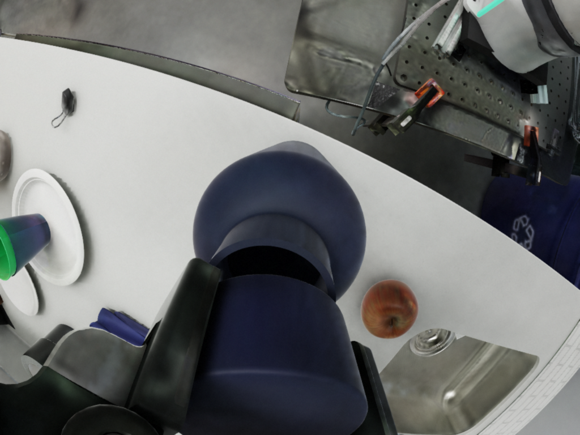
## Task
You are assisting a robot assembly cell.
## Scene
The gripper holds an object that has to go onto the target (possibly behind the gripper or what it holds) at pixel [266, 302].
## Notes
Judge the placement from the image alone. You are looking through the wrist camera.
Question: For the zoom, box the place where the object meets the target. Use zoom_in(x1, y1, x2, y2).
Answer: zoom_in(170, 155, 450, 435)
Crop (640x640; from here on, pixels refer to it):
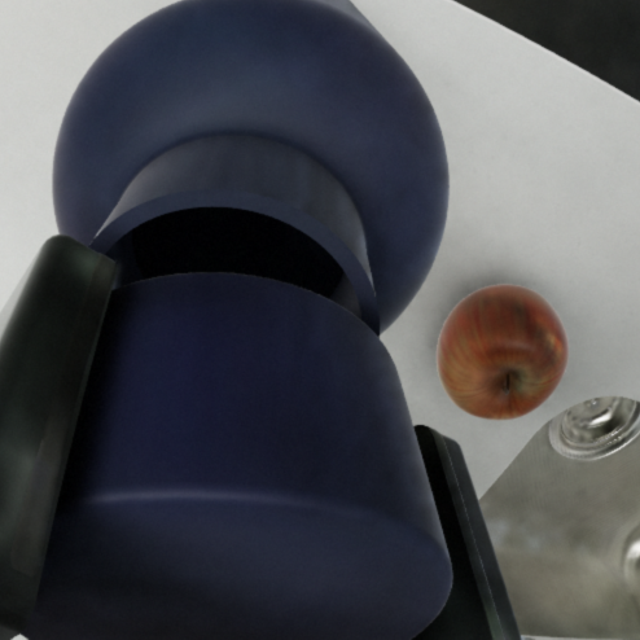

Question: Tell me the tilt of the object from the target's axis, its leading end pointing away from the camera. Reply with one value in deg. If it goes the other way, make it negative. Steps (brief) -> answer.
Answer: If it were straight, the object would be seen about 42° from end-on
It's seen about 48° from end-on
Its tail end leans 48 - 42 = 6° further from the camera, so its leading end points nearer to the camera
Answer: -6

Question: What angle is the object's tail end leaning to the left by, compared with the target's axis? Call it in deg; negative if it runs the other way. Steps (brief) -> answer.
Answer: Leading end at (215, 416)
20 mm back along its center line: (212, 566)
If it were straight, that would be at (190, 552)
The difference has a component of 24.8 px to the right
At about 10.91 px/mm, that's 24.8 / 10.91 = 2.3 mm
Its tail end leans asin(2.3 / 20) = 7° that way, so its leading end points to the left
Answer: -7

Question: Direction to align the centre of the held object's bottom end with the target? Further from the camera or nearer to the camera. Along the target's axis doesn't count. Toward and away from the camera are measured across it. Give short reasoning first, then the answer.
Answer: Leading end at (215, 416), target at (221, 335)
Gap along the axis ≈ 5.5 mm
Pushed straight on, it lands at (220, 387)
Its miss has a component of 50.6 px further from the camera
Scale that way ≈ 6.61 px/mm
Offset = 50.6 / 6.61 = 7.7 mm
Answer: Nearer

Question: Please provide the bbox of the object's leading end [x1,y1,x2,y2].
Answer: [31, 267, 399, 515]

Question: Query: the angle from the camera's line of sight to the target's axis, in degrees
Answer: 35

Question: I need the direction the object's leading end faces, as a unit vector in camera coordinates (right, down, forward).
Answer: [-0.05, -0.40, 0.91]
